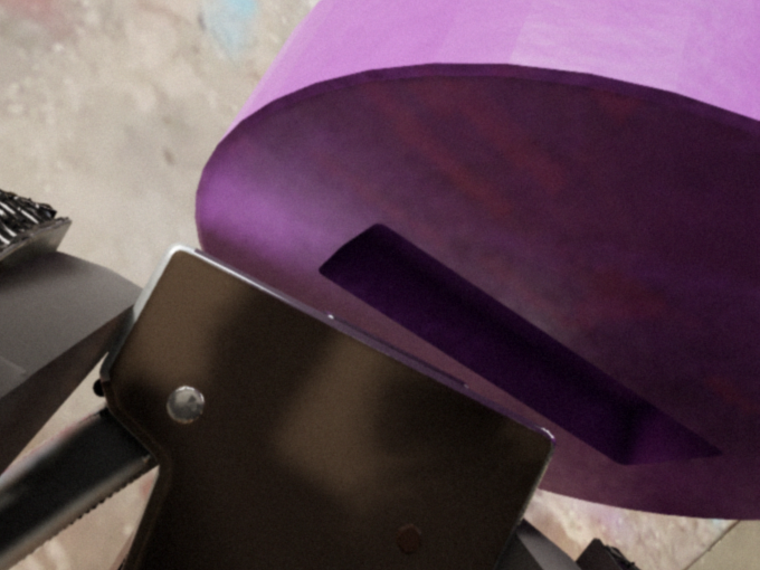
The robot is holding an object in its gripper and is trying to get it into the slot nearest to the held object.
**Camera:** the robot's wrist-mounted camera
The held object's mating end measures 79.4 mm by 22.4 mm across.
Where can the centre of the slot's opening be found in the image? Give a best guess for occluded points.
(516,360)
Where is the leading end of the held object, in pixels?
(364,333)
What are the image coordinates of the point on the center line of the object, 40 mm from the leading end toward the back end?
(269,533)
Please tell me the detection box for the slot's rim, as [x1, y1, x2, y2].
[313, 219, 727, 466]
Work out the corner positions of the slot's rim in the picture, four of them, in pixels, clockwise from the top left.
(313,269), (376,219), (727,455), (621,466)
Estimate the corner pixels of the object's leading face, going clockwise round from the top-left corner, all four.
(192,236), (549,421), (502,412), (191,251)
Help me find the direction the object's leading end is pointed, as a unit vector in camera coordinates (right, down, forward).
[0.43, -0.88, 0.21]
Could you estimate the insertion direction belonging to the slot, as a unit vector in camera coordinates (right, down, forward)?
[0.38, -0.78, 0.50]
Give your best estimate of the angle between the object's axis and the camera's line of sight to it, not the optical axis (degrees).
82°
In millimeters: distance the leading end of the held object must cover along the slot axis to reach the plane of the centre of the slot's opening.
8 mm
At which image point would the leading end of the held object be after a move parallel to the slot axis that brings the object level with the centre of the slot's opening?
(378,299)
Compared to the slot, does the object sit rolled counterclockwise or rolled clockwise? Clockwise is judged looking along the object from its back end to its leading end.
counterclockwise
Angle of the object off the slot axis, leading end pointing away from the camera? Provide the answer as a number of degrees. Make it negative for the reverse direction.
-17
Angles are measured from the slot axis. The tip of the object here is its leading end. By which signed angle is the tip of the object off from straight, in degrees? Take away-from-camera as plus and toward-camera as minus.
-17°
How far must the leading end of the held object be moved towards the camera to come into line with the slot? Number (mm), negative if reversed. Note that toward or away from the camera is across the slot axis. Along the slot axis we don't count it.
-4
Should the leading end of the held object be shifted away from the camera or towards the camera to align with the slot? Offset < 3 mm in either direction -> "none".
away
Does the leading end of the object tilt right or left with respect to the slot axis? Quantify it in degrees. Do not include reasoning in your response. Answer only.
right, 4°
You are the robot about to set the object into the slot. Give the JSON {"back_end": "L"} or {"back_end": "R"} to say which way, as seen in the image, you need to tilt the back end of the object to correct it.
{"back_end": "R"}
